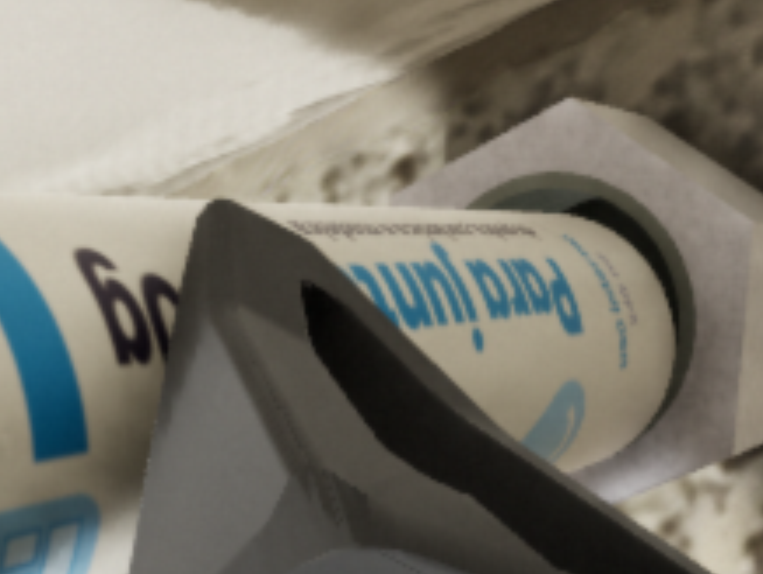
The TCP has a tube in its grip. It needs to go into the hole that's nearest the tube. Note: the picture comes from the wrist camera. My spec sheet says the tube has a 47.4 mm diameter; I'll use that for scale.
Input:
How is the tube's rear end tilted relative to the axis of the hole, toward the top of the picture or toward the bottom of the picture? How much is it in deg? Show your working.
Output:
Leading end at (549, 341)
50 mm back along its center line: (430, 360)
If it were straight, that would be at (429, 357)
The difference has a component of 3.5 px toward the bottom of the picture
At about 6.41 px/mm, that's 3.5 / 6.41 = 0.5 mm
Its rear end leans asin(0.5 / 50) = 1° that way, so its leading end points toward the top of the picture
=> 1° down
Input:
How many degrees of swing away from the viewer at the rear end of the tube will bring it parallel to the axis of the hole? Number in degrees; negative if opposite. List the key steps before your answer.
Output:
If it were straight, the tube would be seen about 22° from end-on
It's seen about 22° from end-on
Its rear end leans 22 - 22 = 0°
=> 0
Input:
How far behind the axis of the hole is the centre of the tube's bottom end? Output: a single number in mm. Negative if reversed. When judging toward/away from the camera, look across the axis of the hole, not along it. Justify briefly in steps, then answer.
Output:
Leading end at (549, 341), hole at (550, 319)
Gap along the axis ≈ 4.1 mm
Pushed straight in, it lands at (557, 340)
Its miss has a component of 4.1 px toward the viewer
Scale that way ≈ 4.99 px/mm
Offset = 4.1 / 4.99 = 0.8 mm
=> -0.8
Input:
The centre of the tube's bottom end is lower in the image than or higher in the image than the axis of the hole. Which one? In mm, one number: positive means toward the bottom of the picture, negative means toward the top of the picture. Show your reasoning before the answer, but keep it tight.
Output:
Leading end at (549, 341), hole at (550, 319)
Gap along the axis ≈ 4.1 mm
Pushed straight in, it lands at (557, 340)
Its miss has a component of 21.9 px toward the bottom of the picture
Scale that way ≈ 5.32 px/mm
Offset = 21.9 / 5.32 = 4.1 mm
=> 4.1
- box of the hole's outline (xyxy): [433, 188, 678, 449]
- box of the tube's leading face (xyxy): [434, 213, 674, 468]
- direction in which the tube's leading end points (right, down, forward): [0.49, -0.03, 0.87]
